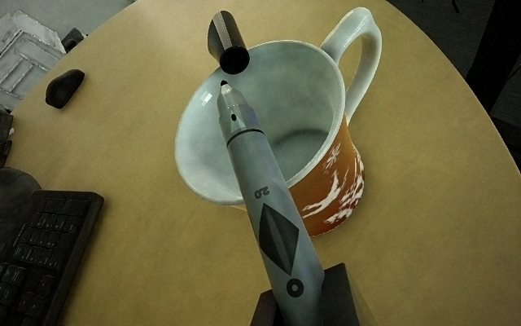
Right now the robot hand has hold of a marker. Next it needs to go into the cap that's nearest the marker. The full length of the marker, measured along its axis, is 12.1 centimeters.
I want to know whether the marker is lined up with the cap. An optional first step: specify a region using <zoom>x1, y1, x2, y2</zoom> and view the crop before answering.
<zoom>140, 10, 270, 140</zoom>
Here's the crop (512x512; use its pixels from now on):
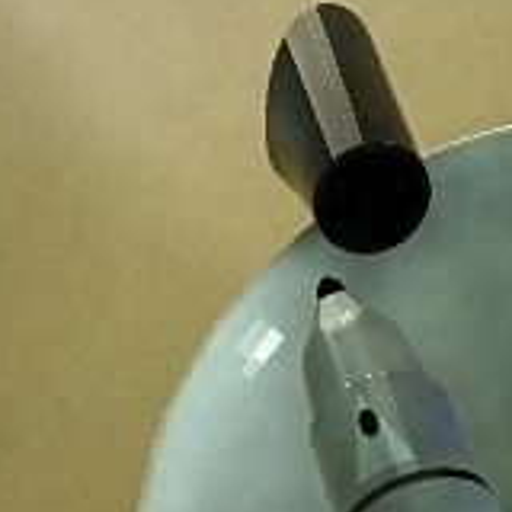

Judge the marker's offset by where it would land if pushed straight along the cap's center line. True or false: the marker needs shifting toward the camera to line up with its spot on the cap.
False

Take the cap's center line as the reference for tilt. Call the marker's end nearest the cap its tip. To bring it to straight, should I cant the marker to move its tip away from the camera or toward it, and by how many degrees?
Tip away from the camera, 3.8°

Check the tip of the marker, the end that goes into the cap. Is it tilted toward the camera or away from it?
Toward the camera

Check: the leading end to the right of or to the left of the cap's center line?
Left

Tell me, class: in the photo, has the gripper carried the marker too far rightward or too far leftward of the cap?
It has carried it too far leftward.

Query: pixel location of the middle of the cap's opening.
(373, 200)

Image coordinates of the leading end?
(323, 273)

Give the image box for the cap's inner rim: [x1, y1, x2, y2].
[321, 149, 423, 247]

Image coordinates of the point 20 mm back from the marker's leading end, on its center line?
(371, 398)

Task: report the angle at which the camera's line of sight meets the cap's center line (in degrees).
34.2

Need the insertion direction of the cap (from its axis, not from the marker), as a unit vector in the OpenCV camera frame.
[-0.30, -0.79, 0.54]

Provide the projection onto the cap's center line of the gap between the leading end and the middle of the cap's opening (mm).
20.3

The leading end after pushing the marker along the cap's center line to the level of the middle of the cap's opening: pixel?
(289, 175)

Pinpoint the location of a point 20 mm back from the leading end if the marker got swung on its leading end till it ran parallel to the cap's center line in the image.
(364, 391)
